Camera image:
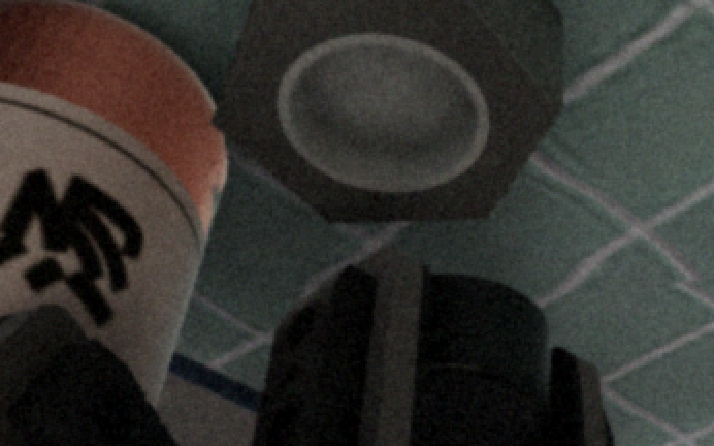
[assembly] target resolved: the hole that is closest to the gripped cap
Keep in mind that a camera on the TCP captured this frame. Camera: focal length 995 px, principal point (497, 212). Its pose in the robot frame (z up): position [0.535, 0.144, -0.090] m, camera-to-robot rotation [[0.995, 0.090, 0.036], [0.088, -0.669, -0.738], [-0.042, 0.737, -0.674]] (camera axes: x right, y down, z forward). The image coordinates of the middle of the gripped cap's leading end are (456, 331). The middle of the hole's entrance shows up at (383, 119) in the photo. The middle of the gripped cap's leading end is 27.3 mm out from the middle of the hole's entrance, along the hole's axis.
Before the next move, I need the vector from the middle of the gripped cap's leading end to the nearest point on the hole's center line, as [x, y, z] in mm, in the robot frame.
[-15.2, 19.9, 0.0]
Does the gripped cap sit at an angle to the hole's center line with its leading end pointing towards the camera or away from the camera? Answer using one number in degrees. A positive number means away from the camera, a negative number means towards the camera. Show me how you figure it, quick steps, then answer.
Leading end at (456, 331)
10 mm back along its center line: (451, 384)
If it were straight, that would be at (452, 384)
The difference has a component of 0.2 px away from the camera
At about 3.51 px/mm, that's 0.2 / 3.51 = 0.1 mm
Its rear end leans asin(0.1 / 10) = 1° that way, so its leading end points towards the camera
Answer: -1
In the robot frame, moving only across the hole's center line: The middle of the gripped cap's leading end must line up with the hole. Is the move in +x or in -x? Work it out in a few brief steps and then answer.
Move right ≈ -16.3 mm, along [1.00, -0.05, 0.00]
Move away from the camera ≈ -19.0 mm, along [-0.05, -1.00, 0.00]
x: -16.3 × 1.0 + -19.0 × -0.05 = -15.4 mm
Answer: -x
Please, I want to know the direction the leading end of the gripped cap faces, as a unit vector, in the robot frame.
[0.01, 0.00, -1.00]
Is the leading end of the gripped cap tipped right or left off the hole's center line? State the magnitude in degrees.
0 degrees
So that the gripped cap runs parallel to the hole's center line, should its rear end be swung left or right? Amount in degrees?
0 degrees
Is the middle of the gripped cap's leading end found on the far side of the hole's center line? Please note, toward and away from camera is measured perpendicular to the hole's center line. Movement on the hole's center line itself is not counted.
Yes
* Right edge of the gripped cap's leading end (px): (549, 342)
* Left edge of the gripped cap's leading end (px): (362, 320)
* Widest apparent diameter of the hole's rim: 191 px
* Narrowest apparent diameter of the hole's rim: 138 px
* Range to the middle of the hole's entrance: 16.7 cm
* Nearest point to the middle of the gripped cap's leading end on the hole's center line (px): (361, 244)
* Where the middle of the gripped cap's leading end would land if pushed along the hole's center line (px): (467, 208)
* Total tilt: 0 degrees
